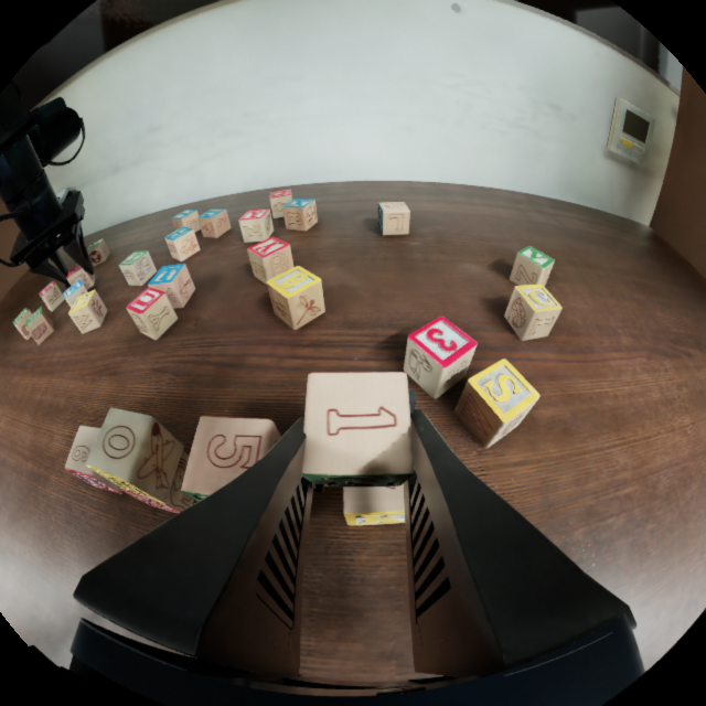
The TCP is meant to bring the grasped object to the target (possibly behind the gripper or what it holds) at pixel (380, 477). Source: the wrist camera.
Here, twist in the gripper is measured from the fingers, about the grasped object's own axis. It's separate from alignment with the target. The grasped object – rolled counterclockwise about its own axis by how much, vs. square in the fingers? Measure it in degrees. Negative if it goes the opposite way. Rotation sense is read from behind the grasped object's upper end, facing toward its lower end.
-1

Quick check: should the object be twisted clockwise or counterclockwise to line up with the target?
counterclockwise

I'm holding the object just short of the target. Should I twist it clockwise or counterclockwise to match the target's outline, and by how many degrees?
Counterclockwise, 2 degrees.

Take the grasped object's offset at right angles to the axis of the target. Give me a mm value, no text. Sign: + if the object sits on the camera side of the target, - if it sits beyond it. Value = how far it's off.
-6

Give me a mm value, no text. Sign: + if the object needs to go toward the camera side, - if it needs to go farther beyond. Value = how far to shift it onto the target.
6

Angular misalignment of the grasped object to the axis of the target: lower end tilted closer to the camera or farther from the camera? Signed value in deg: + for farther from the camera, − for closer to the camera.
11

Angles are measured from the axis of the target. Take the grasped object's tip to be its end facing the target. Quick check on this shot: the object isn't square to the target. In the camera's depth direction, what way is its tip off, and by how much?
Away from the camera, 11°
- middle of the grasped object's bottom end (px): x=358, y=446
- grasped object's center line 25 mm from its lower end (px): x=357, y=425
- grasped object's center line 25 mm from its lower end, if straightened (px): x=356, y=411
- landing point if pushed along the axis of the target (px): x=359, y=464
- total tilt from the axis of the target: 11°
